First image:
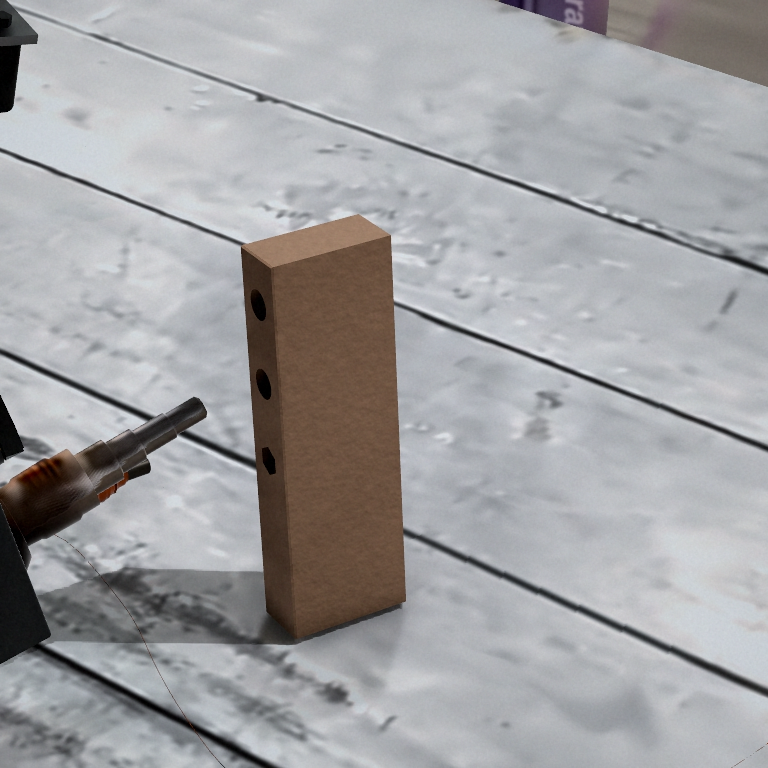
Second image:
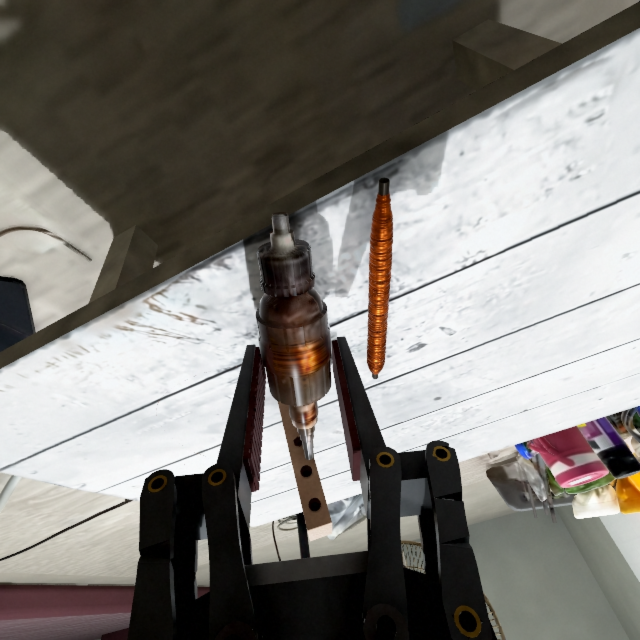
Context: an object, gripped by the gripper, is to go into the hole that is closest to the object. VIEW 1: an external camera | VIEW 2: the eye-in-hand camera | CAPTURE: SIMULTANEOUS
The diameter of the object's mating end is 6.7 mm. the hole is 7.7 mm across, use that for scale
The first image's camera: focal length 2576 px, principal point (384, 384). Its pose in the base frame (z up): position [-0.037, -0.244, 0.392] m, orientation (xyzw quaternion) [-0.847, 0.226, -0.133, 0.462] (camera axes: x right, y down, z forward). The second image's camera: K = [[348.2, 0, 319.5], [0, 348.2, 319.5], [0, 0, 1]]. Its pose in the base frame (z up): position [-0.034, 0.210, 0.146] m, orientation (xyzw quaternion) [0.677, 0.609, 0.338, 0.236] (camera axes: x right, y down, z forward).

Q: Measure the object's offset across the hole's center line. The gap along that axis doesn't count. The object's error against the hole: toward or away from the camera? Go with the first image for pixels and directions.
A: Away
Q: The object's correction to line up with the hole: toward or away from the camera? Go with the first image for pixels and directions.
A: Toward
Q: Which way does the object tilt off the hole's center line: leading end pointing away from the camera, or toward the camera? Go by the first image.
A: Toward
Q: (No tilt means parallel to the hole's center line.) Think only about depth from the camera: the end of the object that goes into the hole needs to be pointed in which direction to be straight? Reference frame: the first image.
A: Away from the camera
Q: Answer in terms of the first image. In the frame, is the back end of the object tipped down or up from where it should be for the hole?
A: down
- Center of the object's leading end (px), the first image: (202, 405)
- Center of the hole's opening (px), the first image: (263, 384)
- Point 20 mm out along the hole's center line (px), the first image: (187, 406)
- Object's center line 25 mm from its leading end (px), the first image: (110, 460)
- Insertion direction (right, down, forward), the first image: [0.86, -0.26, 0.43]
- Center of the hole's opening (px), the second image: (306, 471)
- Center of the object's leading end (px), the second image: (309, 456)
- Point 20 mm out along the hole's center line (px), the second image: (304, 459)
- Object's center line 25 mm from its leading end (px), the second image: (306, 428)
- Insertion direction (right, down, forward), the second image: [0.03, 0.67, 0.75]
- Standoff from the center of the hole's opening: 14.4 mm
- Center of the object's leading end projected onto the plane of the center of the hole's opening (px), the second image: (310, 464)
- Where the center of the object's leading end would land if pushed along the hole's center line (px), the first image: (256, 389)
